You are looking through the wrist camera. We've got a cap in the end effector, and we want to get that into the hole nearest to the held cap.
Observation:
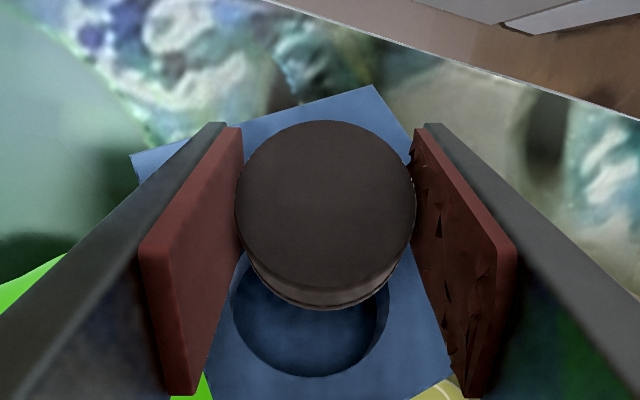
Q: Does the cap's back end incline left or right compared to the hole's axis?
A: left

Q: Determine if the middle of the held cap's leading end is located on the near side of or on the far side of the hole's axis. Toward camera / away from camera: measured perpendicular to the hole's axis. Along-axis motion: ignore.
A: far side

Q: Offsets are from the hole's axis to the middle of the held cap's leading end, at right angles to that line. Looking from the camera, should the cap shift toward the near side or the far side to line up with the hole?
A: Near side

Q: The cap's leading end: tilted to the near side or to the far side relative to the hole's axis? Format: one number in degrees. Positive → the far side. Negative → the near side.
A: 9.2

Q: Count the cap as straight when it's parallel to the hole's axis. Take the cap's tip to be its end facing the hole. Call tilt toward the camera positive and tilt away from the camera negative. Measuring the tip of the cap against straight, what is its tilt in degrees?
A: -9.2°

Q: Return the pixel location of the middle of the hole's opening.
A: x=311, y=291

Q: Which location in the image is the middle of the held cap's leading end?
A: x=324, y=231

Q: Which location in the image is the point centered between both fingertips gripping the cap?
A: x=324, y=178

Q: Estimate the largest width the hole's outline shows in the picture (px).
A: 161 px

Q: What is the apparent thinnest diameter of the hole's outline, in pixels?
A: 156 px

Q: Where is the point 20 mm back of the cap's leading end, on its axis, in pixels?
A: x=325, y=195

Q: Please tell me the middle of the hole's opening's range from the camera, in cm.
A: 9.3 cm

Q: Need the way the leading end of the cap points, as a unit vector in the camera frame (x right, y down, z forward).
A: [0.00, 0.38, 0.93]

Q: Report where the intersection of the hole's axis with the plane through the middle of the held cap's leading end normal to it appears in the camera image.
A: x=314, y=281

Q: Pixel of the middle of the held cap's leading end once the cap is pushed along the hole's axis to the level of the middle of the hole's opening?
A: x=320, y=243
